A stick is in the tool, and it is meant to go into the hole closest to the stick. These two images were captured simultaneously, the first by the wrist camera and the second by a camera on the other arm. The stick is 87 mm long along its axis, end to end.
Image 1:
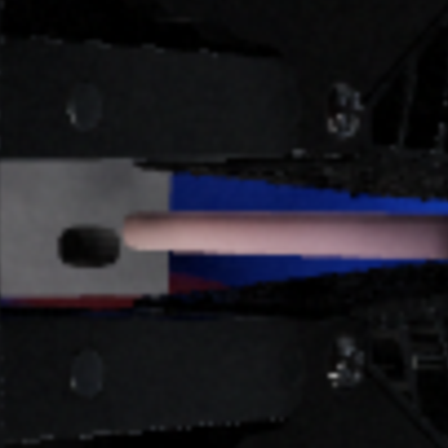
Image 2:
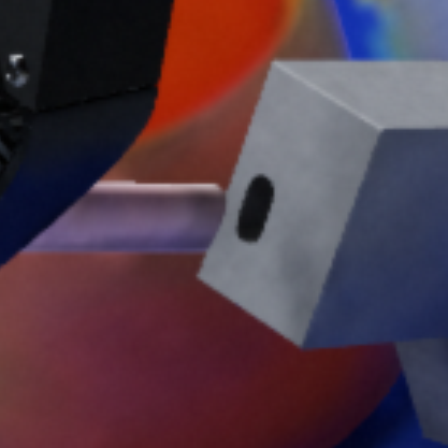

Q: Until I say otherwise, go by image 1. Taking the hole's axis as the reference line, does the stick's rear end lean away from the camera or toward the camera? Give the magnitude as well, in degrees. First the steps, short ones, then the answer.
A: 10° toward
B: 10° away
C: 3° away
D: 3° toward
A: If it were straight, the stick would be seen about 40° from end-on
It's seen about 37° from end-on
Its rear end leans 40 - 37 = 3° toward the camera, so its leading end points away from the camera
So: D

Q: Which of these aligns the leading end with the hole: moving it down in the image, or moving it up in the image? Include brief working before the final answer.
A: Leading end at x=146, y=230, hole at x=89, y=246
Gap along the axis ≈ 14.6 mm
Pushed straight in, it lands at x=88, y=225
Its miss has a component of 20.9 px up in the image
Scale that way ≈ 6.41 px/mm
Offset = 20.9 / 6.41 = 3.3 mm
So: Down
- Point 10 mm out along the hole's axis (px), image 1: x=128, y=250
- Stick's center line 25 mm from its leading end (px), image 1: x=251, y=232
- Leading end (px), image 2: x=213, y=218
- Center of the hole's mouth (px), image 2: x=255, y=209
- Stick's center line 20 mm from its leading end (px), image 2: x=140, y=218
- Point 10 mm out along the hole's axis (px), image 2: x=218, y=211
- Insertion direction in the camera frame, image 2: [0.71, -0.17, 0.69]
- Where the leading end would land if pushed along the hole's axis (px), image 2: x=268, y=216

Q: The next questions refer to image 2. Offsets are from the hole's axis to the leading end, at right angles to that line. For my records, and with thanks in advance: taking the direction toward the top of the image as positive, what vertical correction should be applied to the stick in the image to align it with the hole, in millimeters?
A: +1.3 mm
